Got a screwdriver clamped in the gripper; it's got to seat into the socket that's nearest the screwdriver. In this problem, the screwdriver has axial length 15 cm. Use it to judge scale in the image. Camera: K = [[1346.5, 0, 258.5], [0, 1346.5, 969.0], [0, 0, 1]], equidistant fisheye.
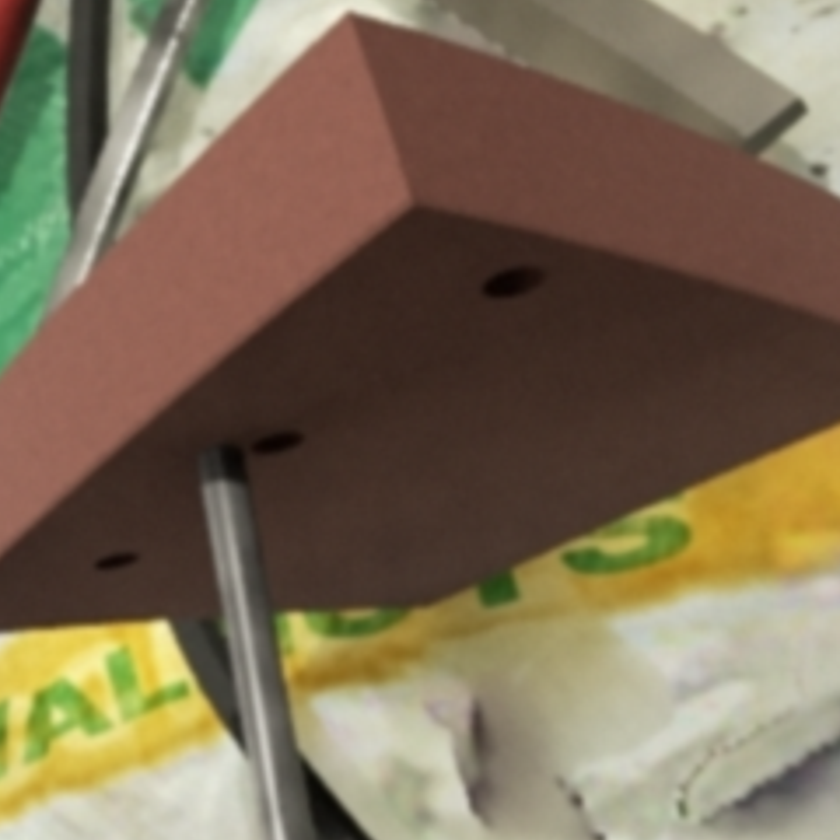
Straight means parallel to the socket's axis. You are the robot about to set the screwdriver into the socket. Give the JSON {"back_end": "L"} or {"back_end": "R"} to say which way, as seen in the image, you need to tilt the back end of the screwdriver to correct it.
{"back_end": "R"}
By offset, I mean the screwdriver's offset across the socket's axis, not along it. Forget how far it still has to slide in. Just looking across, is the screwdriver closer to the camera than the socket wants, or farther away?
closer
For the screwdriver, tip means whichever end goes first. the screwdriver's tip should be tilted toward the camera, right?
yes
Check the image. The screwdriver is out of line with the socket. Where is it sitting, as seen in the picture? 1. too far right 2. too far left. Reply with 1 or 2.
2
